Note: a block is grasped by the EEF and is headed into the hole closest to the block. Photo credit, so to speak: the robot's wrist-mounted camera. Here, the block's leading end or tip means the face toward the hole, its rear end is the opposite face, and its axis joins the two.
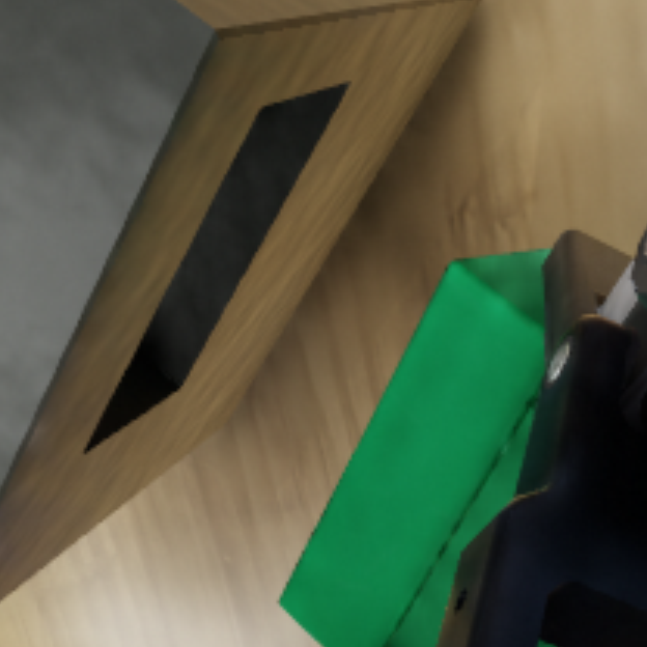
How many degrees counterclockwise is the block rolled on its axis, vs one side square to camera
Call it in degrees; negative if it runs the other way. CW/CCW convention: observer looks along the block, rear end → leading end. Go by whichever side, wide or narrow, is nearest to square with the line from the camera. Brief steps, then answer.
Across its leading end, its midline runs from [337, 576] to [512, 251]
Square to the camera, that would run from [283, 586] to [552, 270]
So it's rolled about 31° counterclockwise
So: +31
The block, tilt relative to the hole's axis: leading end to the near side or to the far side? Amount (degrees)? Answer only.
far side, 19°
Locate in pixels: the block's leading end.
[416, 430]
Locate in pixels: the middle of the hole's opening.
[213, 272]
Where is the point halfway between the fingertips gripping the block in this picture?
[505, 453]
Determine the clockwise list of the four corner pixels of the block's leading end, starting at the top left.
[450, 259], [565, 245], [392, 551], [275, 605]
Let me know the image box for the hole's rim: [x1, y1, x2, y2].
[80, 80, 352, 456]
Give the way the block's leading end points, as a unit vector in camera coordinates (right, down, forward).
[-0.69, -0.62, 0.36]
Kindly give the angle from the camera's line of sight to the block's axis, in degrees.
69°
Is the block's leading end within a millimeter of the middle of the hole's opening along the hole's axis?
no
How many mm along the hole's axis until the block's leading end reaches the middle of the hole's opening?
39.5 mm
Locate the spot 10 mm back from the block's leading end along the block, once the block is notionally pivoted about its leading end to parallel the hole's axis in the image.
[468, 470]
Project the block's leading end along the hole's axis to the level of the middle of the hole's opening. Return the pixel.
[211, 273]
